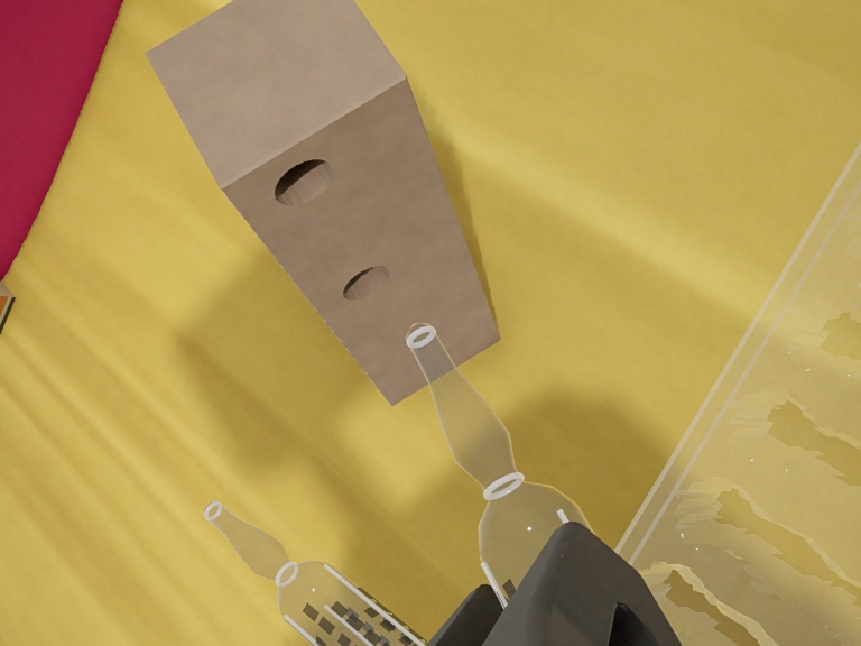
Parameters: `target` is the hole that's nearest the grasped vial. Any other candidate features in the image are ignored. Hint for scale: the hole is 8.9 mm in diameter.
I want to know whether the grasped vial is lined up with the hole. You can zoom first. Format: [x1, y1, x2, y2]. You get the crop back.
[230, 220, 520, 510]
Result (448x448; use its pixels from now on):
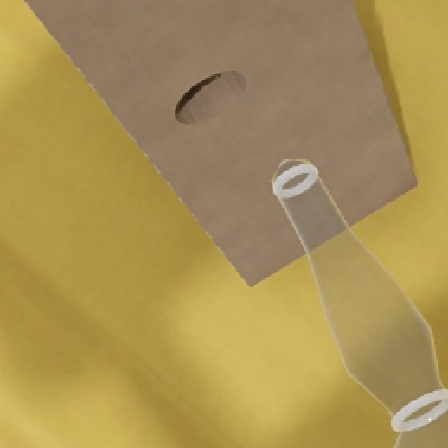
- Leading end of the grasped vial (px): (283, 159)
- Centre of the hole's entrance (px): (210, 98)
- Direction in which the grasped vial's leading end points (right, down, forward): [-0.44, -0.77, 0.46]
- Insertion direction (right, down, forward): [-0.49, -0.77, 0.41]
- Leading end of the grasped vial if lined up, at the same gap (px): (252, 167)
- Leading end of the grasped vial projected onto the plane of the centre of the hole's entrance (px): (241, 91)

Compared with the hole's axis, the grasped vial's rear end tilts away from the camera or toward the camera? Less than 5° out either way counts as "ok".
ok

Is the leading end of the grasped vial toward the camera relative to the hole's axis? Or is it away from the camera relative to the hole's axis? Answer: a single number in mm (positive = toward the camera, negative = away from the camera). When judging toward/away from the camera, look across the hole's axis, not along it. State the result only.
-2.4

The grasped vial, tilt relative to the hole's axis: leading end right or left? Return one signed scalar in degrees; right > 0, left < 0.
2

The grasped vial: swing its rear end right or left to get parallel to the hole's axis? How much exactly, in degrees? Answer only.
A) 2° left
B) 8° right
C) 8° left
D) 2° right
D

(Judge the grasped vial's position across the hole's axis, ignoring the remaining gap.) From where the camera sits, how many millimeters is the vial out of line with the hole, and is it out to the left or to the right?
3.2 mm, to the right
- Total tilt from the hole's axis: 4°
